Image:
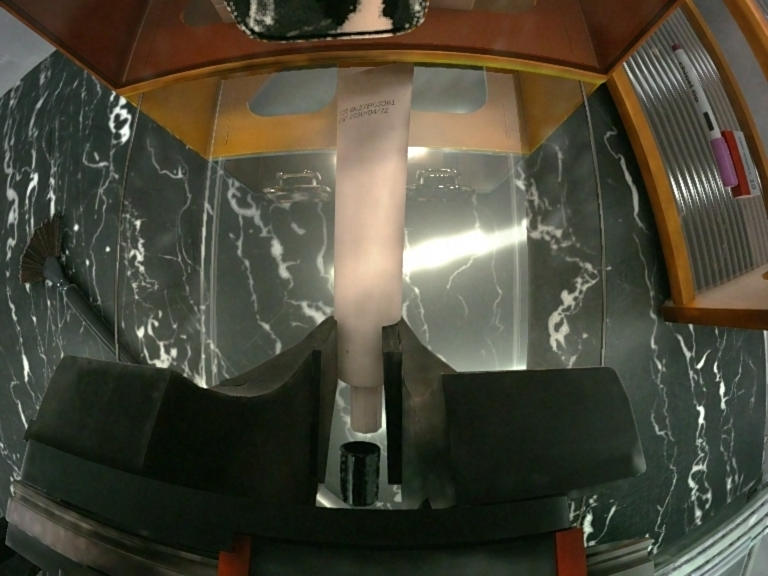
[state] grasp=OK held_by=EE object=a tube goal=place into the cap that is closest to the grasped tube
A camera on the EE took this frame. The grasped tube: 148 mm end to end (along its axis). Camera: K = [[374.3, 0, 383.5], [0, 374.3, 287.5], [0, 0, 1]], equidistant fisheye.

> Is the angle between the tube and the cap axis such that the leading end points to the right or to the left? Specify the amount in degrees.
right, 1°
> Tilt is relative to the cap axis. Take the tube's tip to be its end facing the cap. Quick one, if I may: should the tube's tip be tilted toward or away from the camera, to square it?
Toward
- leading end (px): (365, 426)
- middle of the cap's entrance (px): (360, 447)
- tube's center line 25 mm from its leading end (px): (366, 371)
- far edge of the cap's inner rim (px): (360, 441)
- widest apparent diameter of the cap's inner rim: 34 px
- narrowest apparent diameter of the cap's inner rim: 13 px
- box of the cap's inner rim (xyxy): [343, 441, 377, 454]
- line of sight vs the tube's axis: 62°
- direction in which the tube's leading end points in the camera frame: [-0.02, 0.99, 0.11]
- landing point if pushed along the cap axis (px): (365, 446)
